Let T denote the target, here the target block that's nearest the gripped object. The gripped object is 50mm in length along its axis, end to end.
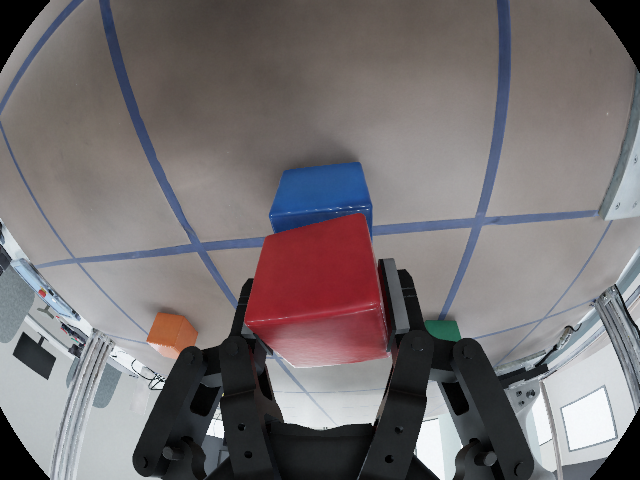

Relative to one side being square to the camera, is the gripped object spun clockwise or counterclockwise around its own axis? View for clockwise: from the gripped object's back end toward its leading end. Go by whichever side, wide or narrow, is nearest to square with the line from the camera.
Counterclockwise

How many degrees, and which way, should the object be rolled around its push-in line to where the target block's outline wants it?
10° clockwise.

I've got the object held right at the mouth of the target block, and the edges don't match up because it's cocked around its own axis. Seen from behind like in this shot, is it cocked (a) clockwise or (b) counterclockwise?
b

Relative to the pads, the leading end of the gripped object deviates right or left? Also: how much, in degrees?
0 degrees

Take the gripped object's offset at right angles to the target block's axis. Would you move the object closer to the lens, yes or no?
Yes

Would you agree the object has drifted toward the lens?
No

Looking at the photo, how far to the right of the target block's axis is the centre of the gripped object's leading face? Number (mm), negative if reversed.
1

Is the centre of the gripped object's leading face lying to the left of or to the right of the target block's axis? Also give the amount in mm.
Right, 1 mm

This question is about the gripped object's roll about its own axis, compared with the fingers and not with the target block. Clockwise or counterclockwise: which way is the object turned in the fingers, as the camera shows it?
counterclockwise
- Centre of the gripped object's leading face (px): [326, 257]
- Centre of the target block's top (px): [325, 248]
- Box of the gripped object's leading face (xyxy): [264, 209, 379, 291]
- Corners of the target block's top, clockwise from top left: [267, 215], [372, 205], [372, 275], [289, 281]
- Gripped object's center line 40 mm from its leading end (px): [326, 325]
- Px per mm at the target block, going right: 1.9
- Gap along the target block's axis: 2 mm
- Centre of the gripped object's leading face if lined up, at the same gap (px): [325, 251]
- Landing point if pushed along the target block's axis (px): [326, 254]
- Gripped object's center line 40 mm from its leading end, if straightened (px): [326, 325]
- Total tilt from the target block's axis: 0 degrees
